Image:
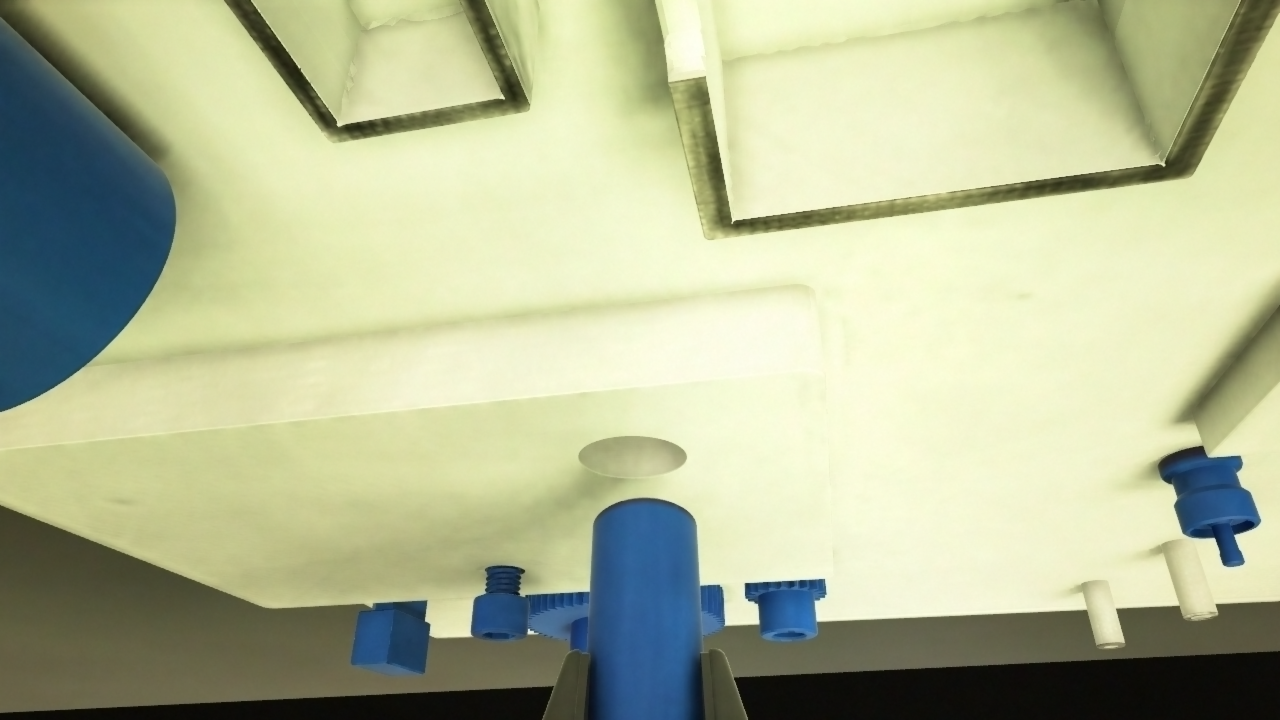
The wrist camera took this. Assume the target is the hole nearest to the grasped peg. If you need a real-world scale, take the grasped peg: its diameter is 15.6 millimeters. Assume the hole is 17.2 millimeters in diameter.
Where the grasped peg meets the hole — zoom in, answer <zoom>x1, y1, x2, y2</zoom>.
<zoom>470, 290, 900, 720</zoom>
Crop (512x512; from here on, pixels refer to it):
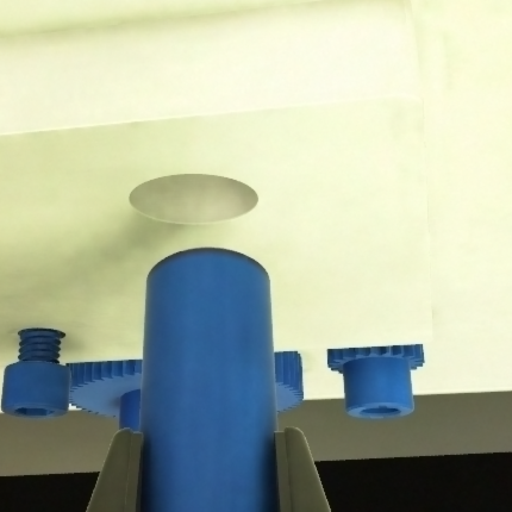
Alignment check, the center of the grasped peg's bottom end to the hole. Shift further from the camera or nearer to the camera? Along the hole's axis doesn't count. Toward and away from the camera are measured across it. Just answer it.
Further
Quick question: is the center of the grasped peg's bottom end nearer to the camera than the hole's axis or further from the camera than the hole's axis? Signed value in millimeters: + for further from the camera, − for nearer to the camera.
-3.0
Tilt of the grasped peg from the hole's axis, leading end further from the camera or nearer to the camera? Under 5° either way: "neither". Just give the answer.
Further
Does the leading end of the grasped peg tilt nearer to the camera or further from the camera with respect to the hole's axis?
Further
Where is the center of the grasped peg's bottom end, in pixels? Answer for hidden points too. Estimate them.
(208, 281)
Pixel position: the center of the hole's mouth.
(193, 201)
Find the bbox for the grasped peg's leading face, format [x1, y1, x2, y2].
[146, 244, 269, 314]
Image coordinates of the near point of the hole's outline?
(193, 174)
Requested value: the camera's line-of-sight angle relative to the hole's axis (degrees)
67°
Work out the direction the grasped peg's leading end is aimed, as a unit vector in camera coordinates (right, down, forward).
[0.00, -0.71, 0.71]
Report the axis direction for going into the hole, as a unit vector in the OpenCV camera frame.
[0.00, -0.87, 0.49]
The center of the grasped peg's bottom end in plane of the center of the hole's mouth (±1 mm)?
No
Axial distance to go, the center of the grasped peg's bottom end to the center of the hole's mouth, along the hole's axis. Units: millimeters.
12.1 mm
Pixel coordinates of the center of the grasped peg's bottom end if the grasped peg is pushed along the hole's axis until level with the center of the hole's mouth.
(207, 192)
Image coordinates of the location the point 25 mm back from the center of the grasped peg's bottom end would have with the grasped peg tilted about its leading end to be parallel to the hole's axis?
(208, 492)
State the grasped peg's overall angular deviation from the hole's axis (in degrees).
16°
